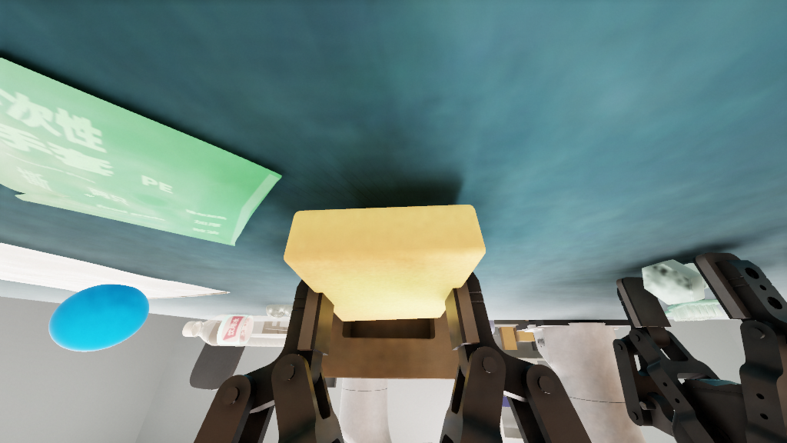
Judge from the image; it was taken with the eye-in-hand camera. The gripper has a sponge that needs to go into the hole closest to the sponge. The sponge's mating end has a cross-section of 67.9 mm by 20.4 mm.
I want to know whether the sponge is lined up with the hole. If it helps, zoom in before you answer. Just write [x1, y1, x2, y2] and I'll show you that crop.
[300, 220, 460, 380]
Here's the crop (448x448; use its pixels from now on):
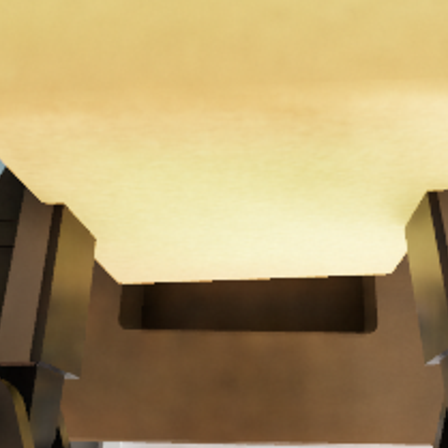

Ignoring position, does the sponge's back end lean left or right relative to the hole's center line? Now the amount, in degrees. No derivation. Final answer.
0°

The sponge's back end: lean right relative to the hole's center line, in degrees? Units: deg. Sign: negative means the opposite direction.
0

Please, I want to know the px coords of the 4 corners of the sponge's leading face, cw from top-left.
(123, 201), (383, 191), (394, 274), (116, 284)

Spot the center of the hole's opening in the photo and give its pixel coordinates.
(248, 282)

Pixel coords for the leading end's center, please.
(254, 236)

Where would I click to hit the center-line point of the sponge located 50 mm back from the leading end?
(242, 167)

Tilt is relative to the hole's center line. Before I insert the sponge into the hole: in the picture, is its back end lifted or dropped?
Lifted

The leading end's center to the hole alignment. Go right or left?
left

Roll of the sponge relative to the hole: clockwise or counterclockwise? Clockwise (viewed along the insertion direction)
counterclockwise

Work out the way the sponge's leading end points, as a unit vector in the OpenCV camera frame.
[0.03, 0.55, 0.83]

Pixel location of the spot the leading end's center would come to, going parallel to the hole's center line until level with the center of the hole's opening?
(258, 253)

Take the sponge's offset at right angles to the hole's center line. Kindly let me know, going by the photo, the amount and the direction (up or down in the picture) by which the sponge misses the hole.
Up, 8 mm

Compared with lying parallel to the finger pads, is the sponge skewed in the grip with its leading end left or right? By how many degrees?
right, 1°
